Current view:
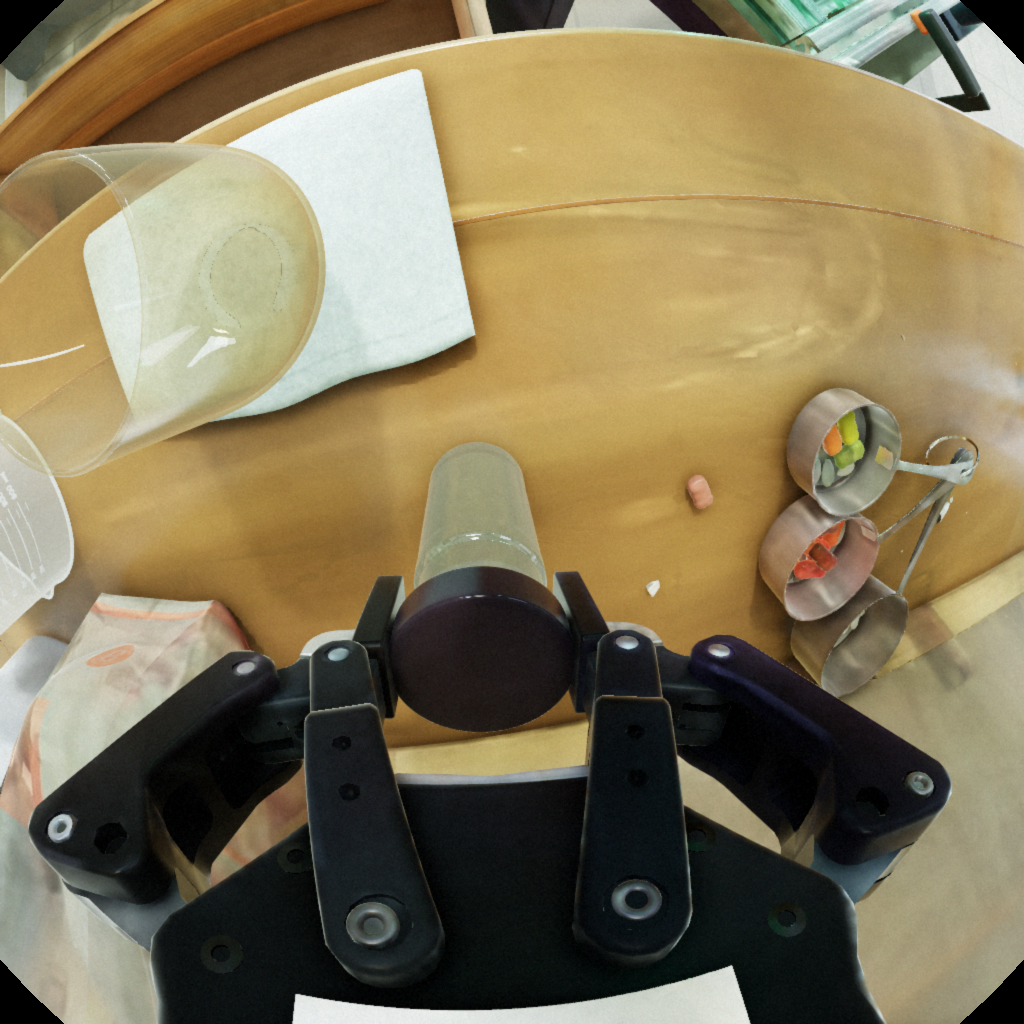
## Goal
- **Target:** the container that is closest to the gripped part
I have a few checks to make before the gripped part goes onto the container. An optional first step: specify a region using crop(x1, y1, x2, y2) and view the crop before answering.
crop(310, 490, 590, 770)
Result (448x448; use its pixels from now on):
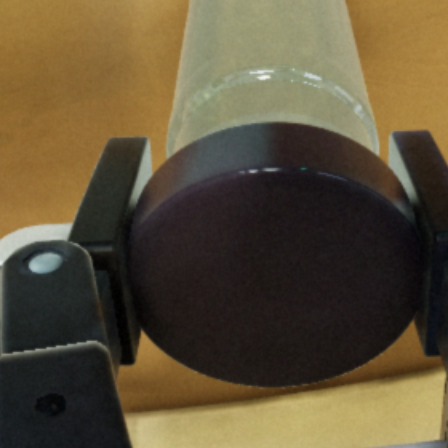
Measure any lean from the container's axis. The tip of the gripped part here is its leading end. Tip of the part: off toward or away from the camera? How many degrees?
Away, 5°
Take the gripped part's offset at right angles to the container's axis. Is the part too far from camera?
No
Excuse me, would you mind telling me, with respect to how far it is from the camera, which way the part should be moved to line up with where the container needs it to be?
Farther from the camera
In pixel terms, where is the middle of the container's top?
[274, 198]
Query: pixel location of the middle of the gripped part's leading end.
[273, 241]
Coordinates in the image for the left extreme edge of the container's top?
[168, 201]
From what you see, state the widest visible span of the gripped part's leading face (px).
282
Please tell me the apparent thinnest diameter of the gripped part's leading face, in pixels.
216
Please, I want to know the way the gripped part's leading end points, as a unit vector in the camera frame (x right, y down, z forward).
[-0.08, -0.41, 0.91]
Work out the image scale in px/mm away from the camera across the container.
4.1
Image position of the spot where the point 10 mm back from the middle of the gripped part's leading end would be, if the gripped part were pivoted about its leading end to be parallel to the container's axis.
[275, 289]
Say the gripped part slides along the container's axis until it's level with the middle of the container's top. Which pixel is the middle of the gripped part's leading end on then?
[270, 164]
